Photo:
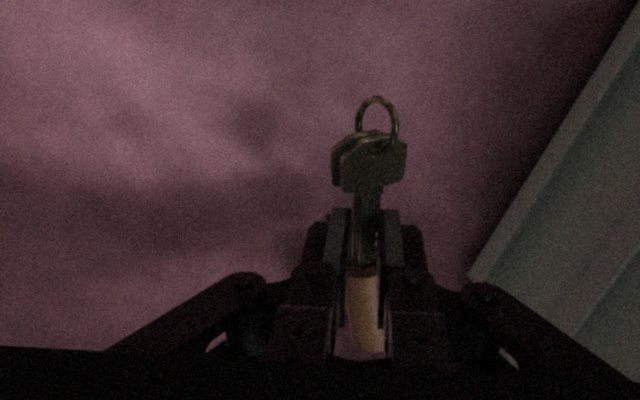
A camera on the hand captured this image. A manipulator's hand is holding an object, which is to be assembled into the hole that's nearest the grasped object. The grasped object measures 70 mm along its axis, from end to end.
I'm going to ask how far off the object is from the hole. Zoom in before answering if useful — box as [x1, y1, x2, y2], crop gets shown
[300, 180, 420, 300]
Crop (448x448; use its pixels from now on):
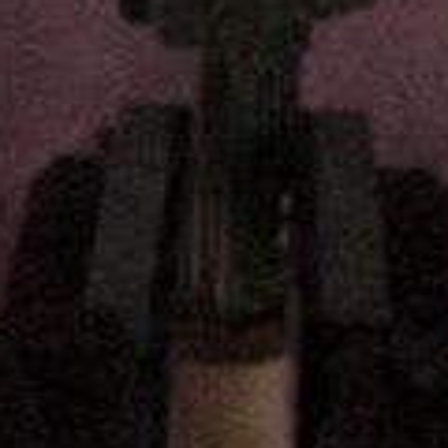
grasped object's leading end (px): [235, 293]
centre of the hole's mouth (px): [244, 306]
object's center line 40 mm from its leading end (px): [247, 11]
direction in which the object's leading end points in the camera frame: [0.03, 0.66, 0.75]
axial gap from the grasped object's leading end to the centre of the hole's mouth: 4.2 mm

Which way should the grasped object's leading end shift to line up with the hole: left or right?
right

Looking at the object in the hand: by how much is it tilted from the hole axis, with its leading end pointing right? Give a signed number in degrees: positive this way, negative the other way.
-6

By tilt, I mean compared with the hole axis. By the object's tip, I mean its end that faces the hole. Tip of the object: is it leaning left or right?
Left.

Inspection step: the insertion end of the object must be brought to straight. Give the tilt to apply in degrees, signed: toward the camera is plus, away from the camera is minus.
20°

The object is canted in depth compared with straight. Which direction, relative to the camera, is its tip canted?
Away from the camera

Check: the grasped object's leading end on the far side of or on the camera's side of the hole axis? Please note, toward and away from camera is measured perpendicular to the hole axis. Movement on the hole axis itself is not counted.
camera's side

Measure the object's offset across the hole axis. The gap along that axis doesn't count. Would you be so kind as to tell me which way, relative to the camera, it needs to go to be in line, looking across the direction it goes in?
Away from the camera
